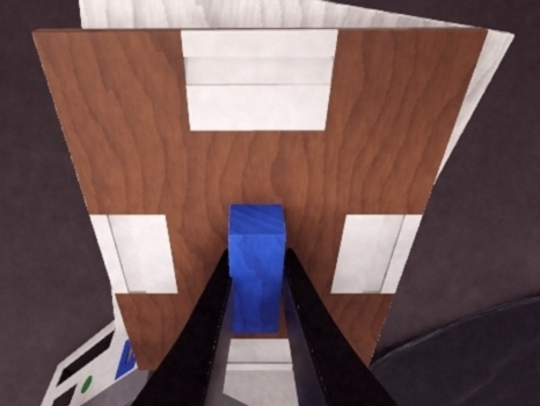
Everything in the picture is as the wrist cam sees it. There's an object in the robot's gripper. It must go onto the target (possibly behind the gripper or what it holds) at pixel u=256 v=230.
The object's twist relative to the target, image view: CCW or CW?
CCW
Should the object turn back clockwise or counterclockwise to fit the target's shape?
clockwise
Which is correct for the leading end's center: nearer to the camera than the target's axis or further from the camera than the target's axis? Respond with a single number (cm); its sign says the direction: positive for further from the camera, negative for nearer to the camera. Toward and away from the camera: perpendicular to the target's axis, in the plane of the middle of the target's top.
+0.62
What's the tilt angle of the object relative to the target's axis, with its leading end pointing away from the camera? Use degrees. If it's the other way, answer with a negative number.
+1.0
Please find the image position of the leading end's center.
(254, 249)
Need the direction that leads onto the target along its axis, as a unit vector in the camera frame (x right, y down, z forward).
[0.00, -0.62, 0.79]
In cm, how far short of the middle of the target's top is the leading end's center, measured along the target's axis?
0.30 cm
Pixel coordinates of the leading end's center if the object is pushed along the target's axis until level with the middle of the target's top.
(254, 244)
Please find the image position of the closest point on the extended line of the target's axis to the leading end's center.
(257, 236)
